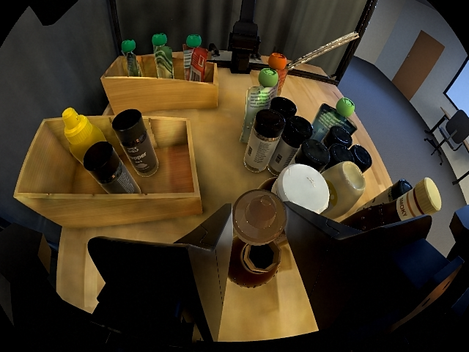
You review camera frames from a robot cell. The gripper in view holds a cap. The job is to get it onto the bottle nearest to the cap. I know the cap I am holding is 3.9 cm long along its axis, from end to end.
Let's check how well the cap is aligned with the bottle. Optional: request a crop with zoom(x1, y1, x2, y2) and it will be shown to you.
zoom(170, 160, 330, 320)
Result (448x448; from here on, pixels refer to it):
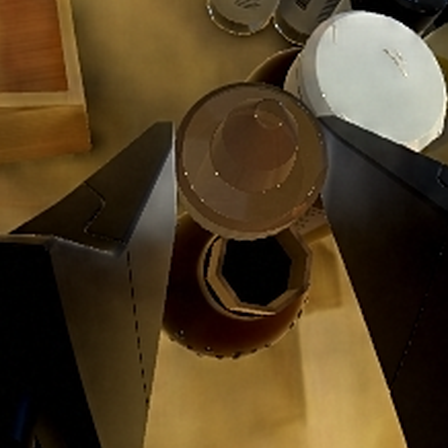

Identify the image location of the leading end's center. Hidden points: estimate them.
[244, 172]

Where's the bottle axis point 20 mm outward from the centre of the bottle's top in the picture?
[292, 252]

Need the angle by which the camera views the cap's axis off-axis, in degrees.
14

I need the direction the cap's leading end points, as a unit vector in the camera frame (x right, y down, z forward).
[0.02, 0.45, 0.89]

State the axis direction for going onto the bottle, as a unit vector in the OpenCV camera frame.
[-0.12, 0.50, 0.86]

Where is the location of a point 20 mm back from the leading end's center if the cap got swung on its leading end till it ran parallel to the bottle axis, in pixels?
[269, 140]

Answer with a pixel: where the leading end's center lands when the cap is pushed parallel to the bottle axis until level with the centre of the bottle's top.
[228, 190]

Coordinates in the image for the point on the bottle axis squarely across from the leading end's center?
[287, 254]

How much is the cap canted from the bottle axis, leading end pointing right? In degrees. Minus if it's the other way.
8

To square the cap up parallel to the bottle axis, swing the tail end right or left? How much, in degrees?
8° right

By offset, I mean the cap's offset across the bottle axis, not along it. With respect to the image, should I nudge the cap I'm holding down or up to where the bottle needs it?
down

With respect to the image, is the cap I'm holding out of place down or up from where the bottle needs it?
up

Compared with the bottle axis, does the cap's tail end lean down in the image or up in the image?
Down

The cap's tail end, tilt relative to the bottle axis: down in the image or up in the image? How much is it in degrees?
4° down

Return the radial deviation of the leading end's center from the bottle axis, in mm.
20.5

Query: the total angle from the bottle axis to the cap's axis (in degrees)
9
